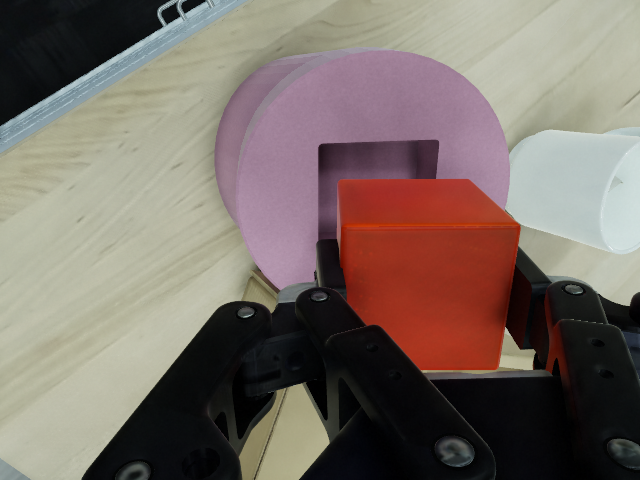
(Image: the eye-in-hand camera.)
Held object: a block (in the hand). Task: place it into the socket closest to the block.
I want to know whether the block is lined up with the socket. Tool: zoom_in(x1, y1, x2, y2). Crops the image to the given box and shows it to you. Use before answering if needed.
zoom_in(190, 50, 520, 380)
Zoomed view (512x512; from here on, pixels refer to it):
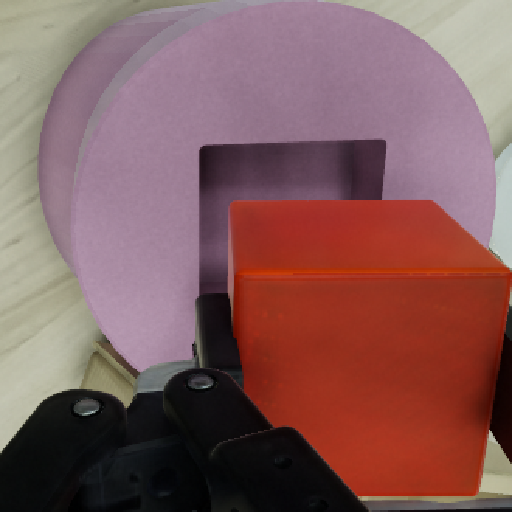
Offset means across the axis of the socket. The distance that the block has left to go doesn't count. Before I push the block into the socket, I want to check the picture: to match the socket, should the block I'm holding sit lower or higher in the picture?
higher
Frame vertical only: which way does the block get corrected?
Toward the top
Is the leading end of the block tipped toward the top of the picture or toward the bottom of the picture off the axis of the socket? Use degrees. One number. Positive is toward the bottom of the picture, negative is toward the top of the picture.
2
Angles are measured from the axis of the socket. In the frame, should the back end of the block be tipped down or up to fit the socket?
down
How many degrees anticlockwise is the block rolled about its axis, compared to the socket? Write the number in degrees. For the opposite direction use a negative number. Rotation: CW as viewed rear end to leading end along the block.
0
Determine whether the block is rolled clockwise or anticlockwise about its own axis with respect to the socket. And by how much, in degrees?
0°
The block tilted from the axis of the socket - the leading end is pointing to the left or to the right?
right
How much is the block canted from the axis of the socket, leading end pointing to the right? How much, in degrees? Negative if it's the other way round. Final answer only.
8
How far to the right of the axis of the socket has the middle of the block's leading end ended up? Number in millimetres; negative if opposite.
3.0
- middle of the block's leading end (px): [326, 294]
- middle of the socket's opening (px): [289, 232]
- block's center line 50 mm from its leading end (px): [360, 388]
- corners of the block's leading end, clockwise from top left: [227, 198], [436, 198], [415, 381], [227, 380]
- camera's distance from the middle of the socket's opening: 22.0 cm
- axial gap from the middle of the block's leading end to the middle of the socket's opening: 29.2 mm
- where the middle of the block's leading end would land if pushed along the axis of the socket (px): [298, 254]
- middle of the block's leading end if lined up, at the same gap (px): [316, 270]
